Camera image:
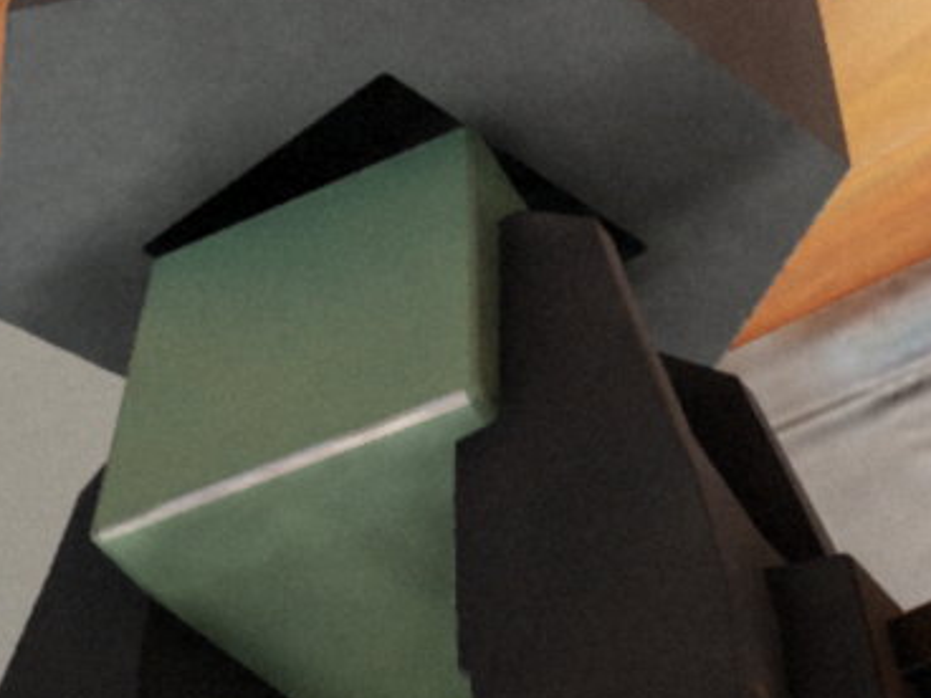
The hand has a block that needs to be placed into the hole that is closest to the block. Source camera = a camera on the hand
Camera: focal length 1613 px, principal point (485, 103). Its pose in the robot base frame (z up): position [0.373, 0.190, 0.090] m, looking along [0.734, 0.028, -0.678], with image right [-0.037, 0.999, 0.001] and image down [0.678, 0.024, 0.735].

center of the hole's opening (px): (395, 248)
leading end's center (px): (399, 310)
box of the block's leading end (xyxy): [151, 118, 632, 473]
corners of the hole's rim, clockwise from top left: (139, 249), (384, 71), (651, 247), (403, 388)
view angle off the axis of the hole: 53°
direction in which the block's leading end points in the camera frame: [-0.02, -0.58, 0.81]
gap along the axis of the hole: 5 mm
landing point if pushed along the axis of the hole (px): (401, 267)

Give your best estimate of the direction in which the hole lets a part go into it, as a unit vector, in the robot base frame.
[0.00, 0.00, -1.00]

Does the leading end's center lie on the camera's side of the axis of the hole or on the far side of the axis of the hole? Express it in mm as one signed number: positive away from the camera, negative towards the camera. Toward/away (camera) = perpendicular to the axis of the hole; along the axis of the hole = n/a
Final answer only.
3

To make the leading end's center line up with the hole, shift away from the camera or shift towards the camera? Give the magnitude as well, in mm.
towards, 3 mm

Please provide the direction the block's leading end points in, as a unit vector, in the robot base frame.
[0.20, -0.01, -0.98]

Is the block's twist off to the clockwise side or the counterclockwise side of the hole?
clockwise

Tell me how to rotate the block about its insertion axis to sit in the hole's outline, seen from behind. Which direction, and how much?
Counterclockwise, 18 degrees

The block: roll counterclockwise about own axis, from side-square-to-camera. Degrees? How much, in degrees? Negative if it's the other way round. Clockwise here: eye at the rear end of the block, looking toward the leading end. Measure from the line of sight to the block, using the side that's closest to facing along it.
31

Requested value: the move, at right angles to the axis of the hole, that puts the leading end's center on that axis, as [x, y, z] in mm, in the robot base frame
[-2.5, -0.5, 0.0]

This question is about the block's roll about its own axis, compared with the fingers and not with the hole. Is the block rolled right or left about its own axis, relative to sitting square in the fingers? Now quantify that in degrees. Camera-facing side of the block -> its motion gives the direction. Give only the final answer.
right, 8°

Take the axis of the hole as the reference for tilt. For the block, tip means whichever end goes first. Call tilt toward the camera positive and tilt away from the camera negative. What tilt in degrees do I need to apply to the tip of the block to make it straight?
+12°

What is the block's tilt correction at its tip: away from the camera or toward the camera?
The tip needs 12° toward the camera.

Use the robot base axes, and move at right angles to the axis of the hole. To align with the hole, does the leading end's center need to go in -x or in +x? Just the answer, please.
-x
